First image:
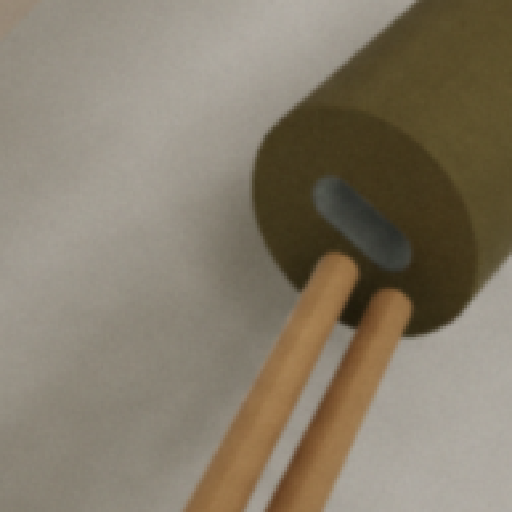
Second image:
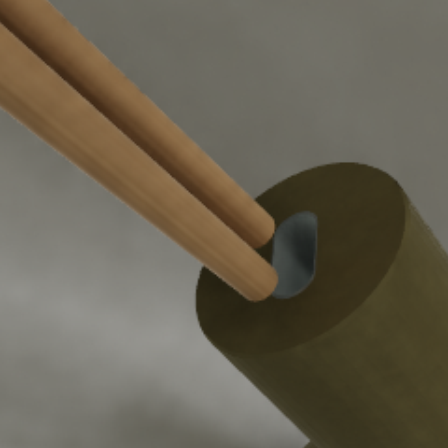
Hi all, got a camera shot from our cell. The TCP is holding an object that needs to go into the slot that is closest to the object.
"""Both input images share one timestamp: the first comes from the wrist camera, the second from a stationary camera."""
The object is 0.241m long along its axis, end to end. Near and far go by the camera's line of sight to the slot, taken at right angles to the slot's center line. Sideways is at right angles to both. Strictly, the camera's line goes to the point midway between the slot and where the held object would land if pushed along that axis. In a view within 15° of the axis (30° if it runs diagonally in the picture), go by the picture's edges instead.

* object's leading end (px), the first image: (368, 281)
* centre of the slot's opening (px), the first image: (361, 224)
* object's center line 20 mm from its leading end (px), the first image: (308, 401)
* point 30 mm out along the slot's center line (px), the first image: (218, 367)
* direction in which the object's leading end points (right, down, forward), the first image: [0.27, -0.43, 0.86]
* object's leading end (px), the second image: (263, 260)
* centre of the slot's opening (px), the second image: (293, 253)
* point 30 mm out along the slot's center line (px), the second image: (153, 89)
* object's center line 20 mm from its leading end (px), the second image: (167, 177)
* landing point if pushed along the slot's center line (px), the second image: (285, 286)
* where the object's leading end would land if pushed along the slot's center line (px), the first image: (391, 257)
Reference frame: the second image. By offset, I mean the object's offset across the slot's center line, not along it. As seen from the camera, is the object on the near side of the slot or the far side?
near
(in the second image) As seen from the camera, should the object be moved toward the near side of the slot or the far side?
far
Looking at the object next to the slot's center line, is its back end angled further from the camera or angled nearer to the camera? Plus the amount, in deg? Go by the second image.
11° nearer
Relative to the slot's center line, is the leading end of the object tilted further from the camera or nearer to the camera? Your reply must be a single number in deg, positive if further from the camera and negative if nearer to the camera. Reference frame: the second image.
11
